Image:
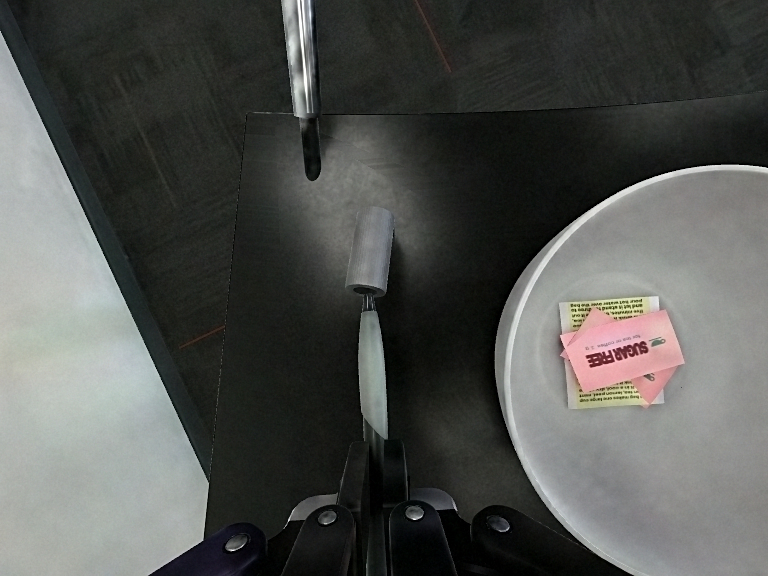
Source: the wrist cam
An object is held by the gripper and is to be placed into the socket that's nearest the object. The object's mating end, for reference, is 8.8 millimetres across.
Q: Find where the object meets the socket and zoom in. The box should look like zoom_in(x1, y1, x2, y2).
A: zoom_in(320, 260, 440, 380)
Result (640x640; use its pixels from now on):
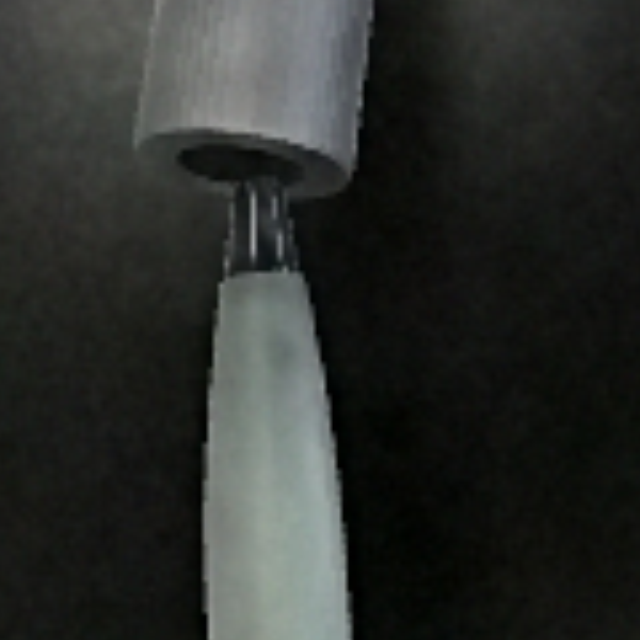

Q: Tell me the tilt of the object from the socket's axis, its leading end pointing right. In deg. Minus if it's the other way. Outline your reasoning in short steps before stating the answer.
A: Leading end at [258, 182]
30 mm back along its center line: [275, 556]
If it were straight, that would be at [206, 553]
The difference has a component of 68.2 px right
At about 13.0 px/mm, that's 68.2 / 13.0 = 5.2 mm
Its tail end leans asin(5.2 / 30) = 10° that way, so its leading end points left
So: -10

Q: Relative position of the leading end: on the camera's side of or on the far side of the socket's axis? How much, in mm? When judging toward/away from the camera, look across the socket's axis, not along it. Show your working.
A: Leading end at [258, 182], socket at [241, 167]
Gap along the axis ≈ 1.3 mm
Pushed straight in, it lands at [260, 168]
Its miss has a component of 1.3 px towards the camera
Scale that way ≈ 3.56 px/mm
Offset = 1.3 / 3.56 = 0.4 mm
So: Camera's side, 0.4 mm
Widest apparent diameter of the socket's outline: 131 px
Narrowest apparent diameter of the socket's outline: 38 px
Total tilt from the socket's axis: 10°
